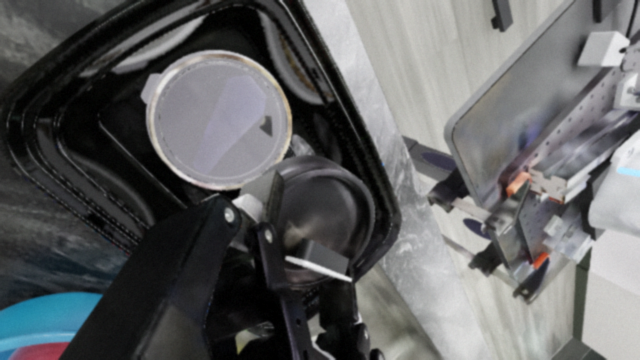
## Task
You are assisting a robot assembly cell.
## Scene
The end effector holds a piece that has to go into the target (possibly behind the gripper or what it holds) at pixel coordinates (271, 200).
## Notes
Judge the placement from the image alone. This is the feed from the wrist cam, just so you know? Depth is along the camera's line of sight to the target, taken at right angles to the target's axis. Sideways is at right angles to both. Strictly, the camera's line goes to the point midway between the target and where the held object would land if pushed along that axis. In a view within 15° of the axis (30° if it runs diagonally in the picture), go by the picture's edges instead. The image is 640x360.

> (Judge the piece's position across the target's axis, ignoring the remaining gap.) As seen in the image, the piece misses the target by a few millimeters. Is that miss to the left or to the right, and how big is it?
To the right, 10.7 mm

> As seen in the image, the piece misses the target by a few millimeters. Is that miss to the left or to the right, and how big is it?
To the right, 10.7 mm

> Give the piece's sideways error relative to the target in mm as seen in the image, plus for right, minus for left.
+10.7 mm

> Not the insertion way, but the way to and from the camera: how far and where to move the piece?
15.2 mm closer to the camera

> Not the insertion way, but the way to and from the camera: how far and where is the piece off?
15.2 mm too far from the camera
